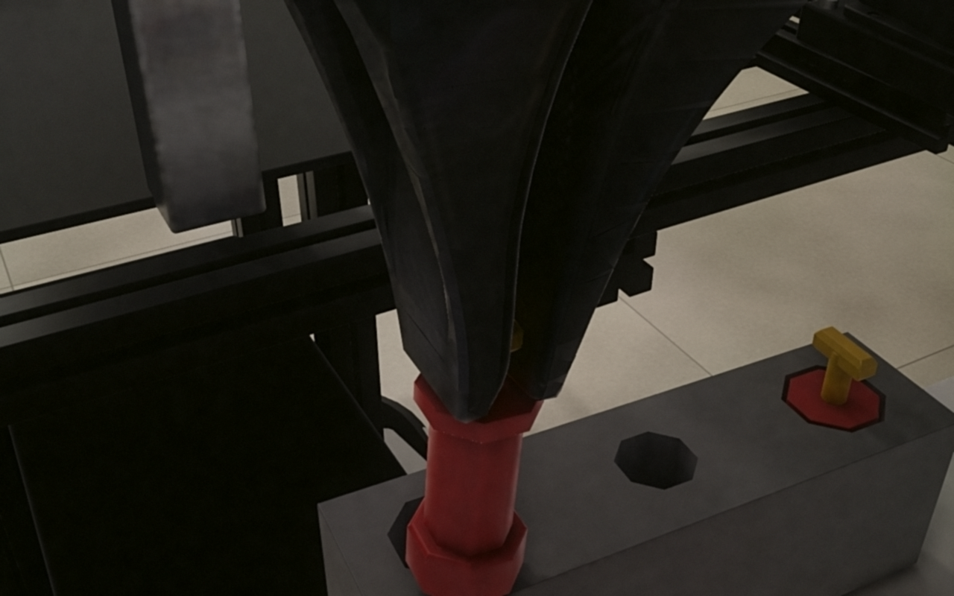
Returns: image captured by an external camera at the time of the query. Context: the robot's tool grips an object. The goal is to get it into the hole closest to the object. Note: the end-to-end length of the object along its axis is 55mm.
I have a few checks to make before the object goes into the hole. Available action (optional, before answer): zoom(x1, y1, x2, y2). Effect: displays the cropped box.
zoom(320, 326, 590, 596)
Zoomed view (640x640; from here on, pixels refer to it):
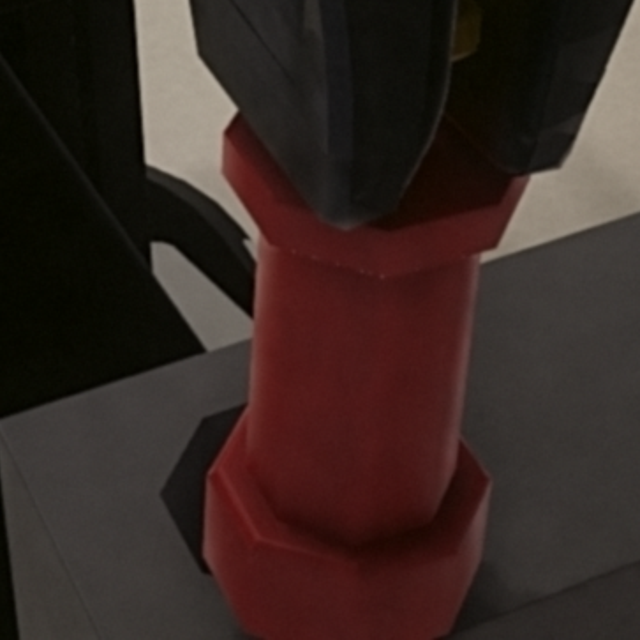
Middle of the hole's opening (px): (306, 488)
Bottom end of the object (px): (341, 566)
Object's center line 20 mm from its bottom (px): (360, 362)
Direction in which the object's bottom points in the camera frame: [-0.07, 0.84, 0.53]
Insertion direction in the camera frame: [0.00, 0.83, 0.56]
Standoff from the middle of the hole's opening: 5.2 mm
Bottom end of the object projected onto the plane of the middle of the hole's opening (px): (342, 614)
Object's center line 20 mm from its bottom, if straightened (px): (339, 367)
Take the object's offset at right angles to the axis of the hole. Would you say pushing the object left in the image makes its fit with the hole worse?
No
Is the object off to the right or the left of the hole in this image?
The right
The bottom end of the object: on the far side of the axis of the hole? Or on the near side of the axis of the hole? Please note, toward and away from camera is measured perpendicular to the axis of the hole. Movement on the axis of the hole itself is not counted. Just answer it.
Near side
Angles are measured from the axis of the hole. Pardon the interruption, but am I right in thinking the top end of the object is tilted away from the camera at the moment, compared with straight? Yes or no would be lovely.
Yes
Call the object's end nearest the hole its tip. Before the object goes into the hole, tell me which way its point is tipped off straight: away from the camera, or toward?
Toward
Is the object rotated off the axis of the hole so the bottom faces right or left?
Left
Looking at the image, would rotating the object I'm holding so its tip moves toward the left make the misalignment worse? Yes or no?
Yes
